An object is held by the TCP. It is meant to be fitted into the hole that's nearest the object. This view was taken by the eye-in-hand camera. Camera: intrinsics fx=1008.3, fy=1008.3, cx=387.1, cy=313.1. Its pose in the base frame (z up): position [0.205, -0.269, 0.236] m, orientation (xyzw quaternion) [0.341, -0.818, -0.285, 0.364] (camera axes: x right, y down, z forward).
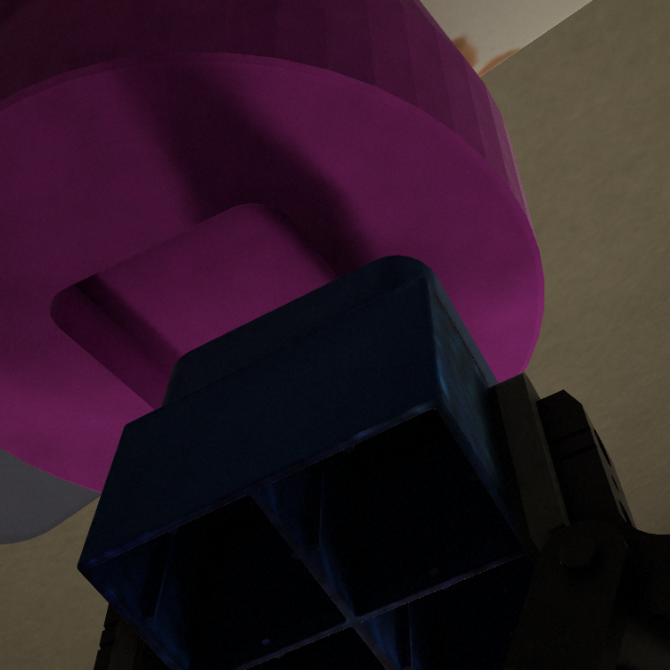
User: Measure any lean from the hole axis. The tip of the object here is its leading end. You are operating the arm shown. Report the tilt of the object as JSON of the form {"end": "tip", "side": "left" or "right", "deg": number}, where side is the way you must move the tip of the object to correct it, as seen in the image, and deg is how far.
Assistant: {"end": "tip", "side": "left", "deg": 3}
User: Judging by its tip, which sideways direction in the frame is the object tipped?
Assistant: Right
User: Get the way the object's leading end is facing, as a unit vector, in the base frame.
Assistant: [-0.50, -0.10, -0.86]
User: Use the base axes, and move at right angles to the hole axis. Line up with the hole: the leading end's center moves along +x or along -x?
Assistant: +x
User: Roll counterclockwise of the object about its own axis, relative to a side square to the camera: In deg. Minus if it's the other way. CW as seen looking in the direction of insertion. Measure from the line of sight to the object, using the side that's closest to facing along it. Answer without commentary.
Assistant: +30
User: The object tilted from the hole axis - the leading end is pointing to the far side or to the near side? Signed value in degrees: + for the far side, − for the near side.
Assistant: +15
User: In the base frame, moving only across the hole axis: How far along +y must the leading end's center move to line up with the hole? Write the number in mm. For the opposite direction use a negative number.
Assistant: +24.3
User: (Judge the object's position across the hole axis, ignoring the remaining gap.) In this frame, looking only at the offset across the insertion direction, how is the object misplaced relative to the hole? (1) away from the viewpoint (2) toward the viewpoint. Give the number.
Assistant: 2
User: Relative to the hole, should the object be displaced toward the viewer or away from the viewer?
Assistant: Away from the viewer
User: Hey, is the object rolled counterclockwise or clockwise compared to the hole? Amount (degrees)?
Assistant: clockwise, 1°
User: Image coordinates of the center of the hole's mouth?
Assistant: [228, 334]
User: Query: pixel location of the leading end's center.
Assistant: [354, 415]
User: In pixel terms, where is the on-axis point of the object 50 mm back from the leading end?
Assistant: [353, 599]
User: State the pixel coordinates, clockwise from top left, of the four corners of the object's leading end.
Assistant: [153, 368], [415, 239], [543, 459], [304, 560]
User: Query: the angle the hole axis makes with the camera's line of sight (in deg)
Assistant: 47°
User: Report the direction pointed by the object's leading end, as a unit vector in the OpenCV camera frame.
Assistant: [-0.02, -0.50, 0.87]
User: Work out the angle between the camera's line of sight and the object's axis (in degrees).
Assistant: 36°
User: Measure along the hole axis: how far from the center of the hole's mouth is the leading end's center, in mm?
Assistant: 29.1 mm
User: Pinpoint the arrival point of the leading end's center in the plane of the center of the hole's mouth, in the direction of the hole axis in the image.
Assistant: [349, 312]
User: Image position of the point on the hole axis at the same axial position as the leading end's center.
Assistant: [222, 438]
